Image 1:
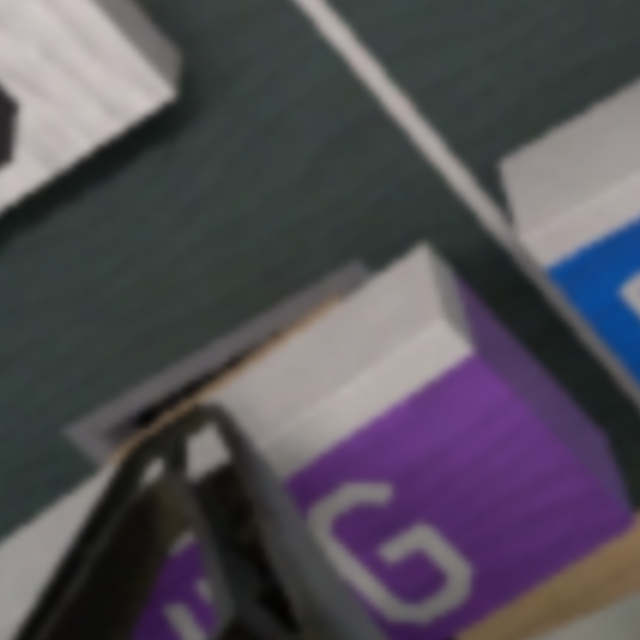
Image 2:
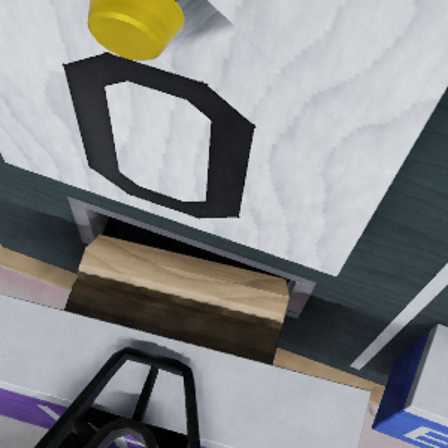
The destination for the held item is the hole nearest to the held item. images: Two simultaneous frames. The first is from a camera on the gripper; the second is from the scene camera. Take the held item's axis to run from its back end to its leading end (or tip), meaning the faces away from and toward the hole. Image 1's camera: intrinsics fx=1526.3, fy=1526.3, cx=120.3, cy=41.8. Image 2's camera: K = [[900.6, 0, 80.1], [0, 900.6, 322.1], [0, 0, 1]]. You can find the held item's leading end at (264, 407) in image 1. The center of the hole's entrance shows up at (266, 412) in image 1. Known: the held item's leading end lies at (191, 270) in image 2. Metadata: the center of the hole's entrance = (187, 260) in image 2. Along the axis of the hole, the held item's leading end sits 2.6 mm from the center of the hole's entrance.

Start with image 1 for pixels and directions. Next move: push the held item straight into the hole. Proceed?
No. Swing the held item's back end 7° away from the camera, pivoting on its leading end. Roll it 3° clockwise, as seen from its back end. Move the held item 3.3 mm away from the camera. Then push it straight in.
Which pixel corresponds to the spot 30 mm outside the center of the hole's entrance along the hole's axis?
(271, 589)
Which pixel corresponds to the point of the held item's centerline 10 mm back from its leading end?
(266, 454)
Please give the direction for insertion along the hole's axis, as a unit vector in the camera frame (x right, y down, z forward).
[0.06, -0.49, 0.87]
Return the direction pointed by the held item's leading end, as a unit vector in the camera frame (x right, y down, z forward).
[0.06, -0.38, 0.92]
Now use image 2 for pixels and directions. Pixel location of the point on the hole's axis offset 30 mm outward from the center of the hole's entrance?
(134, 396)
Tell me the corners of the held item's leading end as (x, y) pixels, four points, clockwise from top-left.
(96, 231), (289, 278), (283, 308), (105, 264)
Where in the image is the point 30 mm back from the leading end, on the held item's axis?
(148, 411)
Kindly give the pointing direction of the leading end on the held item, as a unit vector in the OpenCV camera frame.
[0.31, -0.91, 0.28]
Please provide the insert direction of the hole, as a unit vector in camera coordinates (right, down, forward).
[0.38, -0.91, 0.17]
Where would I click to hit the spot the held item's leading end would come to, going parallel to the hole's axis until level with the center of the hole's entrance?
(196, 258)
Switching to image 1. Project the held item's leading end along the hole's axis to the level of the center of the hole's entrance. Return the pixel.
(263, 394)
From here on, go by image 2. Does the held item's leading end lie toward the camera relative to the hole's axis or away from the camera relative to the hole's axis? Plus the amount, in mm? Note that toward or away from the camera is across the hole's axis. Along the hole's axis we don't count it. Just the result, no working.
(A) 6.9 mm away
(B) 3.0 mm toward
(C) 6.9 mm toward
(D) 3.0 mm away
B
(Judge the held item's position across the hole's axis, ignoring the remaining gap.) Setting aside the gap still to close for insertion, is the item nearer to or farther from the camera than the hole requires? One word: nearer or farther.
nearer
